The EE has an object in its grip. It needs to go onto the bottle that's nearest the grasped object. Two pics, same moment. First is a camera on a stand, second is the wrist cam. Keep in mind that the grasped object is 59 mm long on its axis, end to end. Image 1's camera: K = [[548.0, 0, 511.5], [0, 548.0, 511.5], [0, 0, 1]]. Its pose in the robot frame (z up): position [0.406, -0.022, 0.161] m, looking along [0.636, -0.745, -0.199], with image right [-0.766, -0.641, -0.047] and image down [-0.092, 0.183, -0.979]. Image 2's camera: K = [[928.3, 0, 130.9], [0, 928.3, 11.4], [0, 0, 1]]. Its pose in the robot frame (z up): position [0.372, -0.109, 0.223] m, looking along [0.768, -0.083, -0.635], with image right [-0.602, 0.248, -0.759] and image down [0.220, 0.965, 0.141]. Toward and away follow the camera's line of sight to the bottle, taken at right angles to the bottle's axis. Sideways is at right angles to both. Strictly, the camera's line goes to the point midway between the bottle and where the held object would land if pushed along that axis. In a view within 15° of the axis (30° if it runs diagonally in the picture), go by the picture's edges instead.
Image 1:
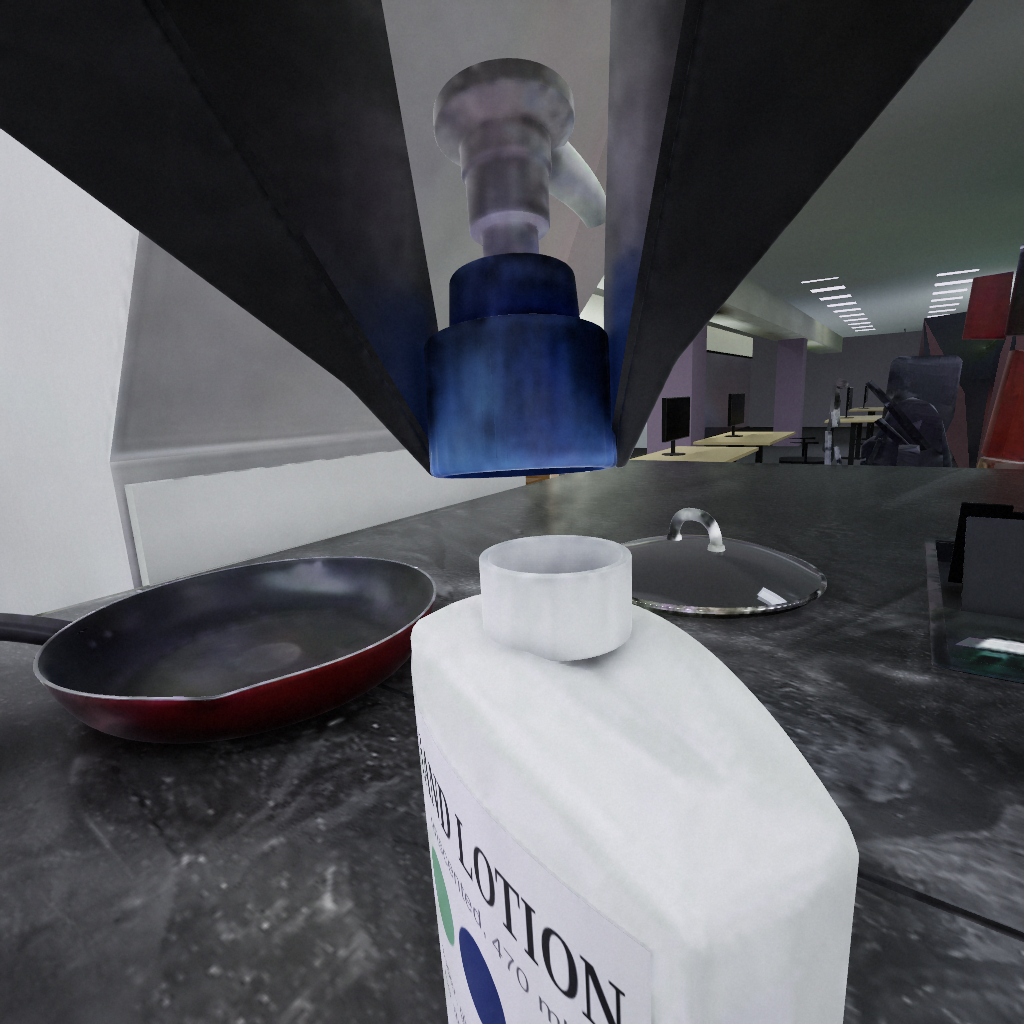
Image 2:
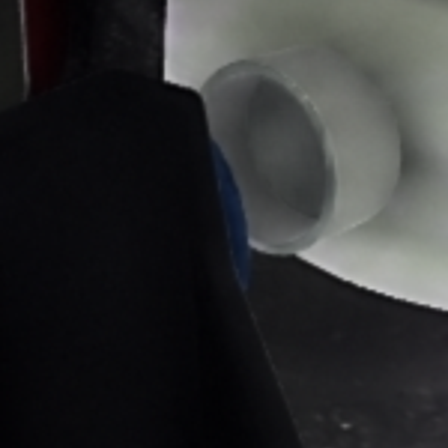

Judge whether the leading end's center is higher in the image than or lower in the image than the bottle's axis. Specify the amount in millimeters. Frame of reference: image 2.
4.5 mm lower
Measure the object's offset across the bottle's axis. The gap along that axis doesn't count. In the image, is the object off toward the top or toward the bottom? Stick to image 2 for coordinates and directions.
Bottom
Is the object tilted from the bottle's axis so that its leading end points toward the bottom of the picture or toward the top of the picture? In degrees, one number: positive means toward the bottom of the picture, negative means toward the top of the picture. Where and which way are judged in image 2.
8.3
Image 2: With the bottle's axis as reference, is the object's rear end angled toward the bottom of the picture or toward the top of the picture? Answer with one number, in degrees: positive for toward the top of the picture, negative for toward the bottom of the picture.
8.3
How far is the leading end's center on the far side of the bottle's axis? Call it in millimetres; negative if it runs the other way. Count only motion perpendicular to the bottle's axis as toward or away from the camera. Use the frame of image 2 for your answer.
2.8
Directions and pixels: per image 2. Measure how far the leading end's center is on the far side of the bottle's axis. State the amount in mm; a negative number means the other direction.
2.8
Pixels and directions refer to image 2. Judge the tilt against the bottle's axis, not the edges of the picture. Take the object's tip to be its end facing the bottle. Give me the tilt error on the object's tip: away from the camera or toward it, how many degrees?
Toward the camera, 5.4°
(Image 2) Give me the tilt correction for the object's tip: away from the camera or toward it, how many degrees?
Away from the camera, 5.4°
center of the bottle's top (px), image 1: (554, 552)
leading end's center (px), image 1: (524, 473)
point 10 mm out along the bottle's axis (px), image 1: (552, 496)
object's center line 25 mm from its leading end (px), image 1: (515, 320)
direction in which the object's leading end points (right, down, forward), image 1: [0.05, 1.00, 0.03]
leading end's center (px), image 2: (176, 226)
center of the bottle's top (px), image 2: (256, 158)
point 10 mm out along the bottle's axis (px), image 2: (203, 177)
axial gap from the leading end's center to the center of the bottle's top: 14.5 mm
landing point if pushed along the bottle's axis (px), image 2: (255, 195)
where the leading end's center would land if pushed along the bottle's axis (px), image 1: (527, 557)
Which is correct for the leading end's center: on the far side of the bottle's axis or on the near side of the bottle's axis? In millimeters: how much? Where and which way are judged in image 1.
2.6 mm to the near side
